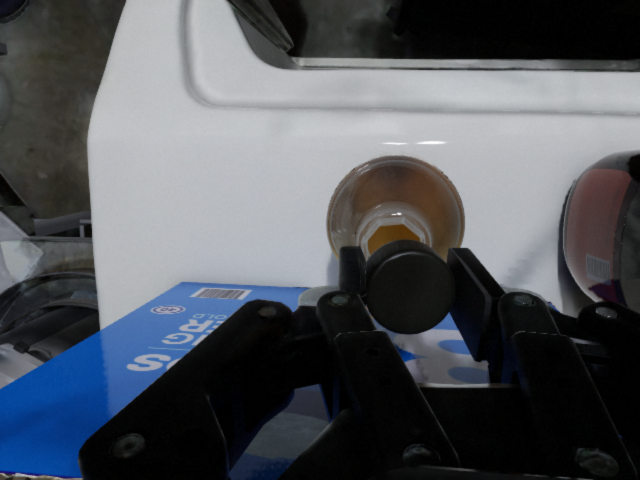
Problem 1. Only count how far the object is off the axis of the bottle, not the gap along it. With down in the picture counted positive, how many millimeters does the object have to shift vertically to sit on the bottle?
-8 mm
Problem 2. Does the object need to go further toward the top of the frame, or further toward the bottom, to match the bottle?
Further toward the top
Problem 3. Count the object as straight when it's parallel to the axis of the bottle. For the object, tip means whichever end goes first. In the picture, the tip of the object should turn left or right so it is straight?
right
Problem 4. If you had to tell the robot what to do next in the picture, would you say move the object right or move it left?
I'd say move it left.
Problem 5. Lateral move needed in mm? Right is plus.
-4 mm
